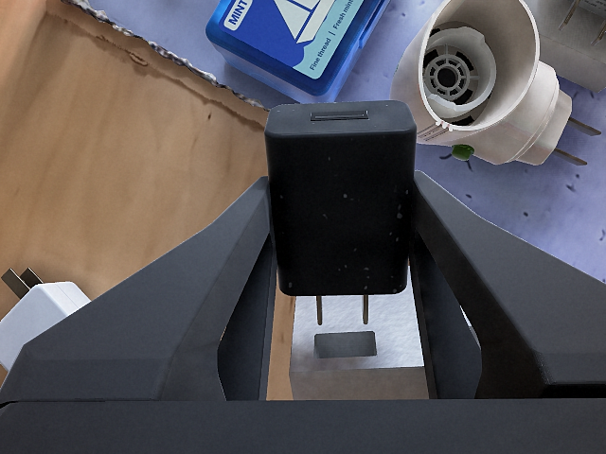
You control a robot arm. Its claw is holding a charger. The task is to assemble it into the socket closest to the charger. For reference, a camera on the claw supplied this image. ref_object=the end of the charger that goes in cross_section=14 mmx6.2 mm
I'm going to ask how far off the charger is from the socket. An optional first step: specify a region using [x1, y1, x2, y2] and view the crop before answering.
[180, 160, 440, 420]
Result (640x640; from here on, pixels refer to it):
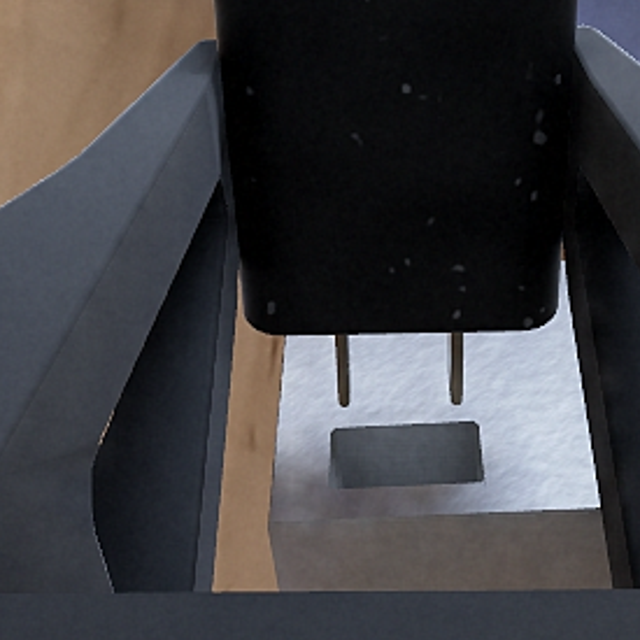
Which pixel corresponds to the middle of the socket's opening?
(405, 454)
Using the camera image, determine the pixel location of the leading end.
(399, 389)
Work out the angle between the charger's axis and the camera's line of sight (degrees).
48°
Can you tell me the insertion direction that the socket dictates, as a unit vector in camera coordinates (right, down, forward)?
[0.11, 0.85, 0.52]
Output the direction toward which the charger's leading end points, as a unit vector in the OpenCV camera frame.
[0.05, 0.85, 0.53]
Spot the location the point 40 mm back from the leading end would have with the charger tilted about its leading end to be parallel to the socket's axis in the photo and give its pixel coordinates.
(371, 81)
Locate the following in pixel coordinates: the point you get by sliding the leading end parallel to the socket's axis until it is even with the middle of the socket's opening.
(405, 458)
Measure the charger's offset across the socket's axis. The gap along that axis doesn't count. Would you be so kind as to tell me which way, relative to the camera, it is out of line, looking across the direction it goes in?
Toward the camera
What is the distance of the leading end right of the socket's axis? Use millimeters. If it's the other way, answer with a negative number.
+0.1
